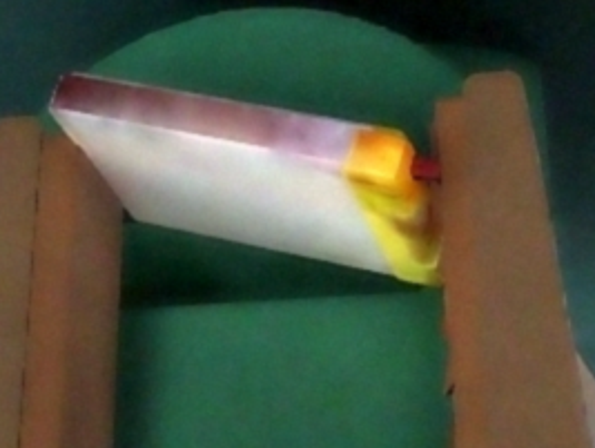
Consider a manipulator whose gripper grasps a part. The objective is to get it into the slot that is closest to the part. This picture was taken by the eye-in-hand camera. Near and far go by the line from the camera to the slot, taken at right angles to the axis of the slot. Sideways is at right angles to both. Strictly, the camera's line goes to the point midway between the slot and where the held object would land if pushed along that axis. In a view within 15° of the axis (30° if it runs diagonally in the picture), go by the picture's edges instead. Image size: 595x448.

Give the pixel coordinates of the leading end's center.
(288, 235)
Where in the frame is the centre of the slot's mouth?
(241, 258)
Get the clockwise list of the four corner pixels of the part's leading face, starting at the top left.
(145, 181), (460, 245), (447, 294), (129, 225)
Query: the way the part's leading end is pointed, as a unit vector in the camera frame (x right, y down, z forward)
[0.26, 0.59, 0.76]
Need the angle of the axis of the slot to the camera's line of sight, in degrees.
27°
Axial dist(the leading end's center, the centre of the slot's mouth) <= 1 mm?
yes
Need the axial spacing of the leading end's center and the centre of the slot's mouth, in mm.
0.5 mm
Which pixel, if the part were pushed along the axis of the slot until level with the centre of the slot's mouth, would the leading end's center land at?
(290, 237)
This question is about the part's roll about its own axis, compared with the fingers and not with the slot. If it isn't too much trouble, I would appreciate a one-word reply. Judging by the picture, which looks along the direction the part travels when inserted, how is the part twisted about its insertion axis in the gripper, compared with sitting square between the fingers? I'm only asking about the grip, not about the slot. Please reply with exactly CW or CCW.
CW
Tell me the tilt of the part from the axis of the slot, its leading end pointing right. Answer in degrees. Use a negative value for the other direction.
+1
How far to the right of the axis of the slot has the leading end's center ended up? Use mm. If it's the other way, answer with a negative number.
+4.3
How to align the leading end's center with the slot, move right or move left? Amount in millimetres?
left, 4.3 mm
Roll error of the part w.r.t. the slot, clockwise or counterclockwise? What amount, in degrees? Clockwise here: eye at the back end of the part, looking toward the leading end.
clockwise, 17°
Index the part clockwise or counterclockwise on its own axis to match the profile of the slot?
counterclockwise
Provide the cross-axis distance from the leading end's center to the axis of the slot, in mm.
4.3 mm
